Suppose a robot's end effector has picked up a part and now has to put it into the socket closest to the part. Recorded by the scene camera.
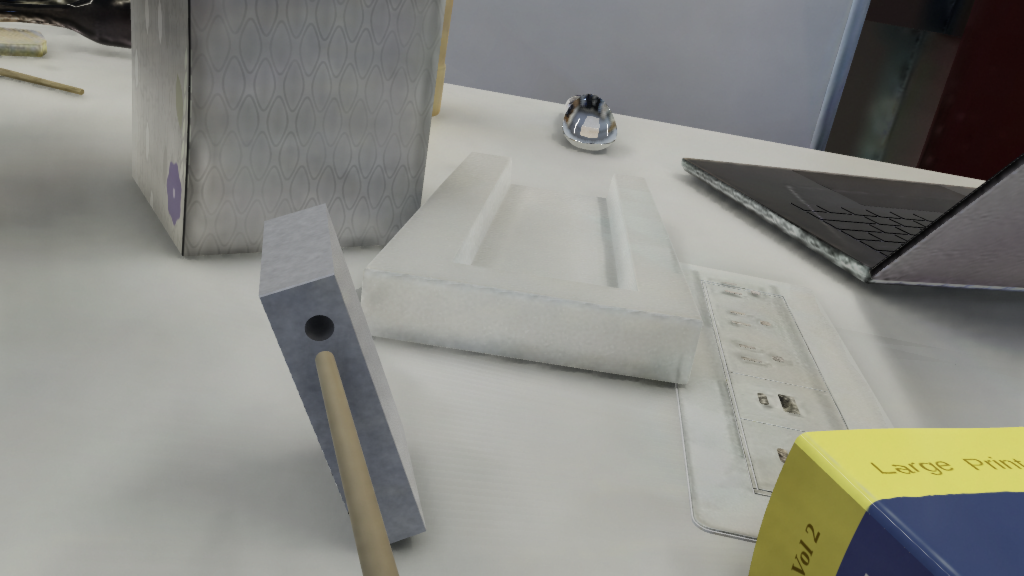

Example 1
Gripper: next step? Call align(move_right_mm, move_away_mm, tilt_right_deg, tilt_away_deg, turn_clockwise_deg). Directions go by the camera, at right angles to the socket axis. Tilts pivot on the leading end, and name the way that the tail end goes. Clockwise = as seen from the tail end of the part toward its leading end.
align(-0.5, -1.6, -5, -5, 0)
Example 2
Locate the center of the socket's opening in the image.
[319, 328]
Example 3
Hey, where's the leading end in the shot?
[324, 358]
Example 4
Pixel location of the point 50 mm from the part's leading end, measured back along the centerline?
[372, 540]
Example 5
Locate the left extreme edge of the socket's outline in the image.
[304, 329]
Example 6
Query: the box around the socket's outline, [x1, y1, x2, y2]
[304, 315, 334, 341]
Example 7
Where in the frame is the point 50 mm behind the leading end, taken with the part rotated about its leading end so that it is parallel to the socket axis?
[338, 524]
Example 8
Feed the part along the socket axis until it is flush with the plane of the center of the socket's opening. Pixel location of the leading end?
[322, 334]
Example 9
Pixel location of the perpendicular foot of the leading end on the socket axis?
[321, 351]
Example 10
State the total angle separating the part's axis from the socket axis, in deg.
7 deg
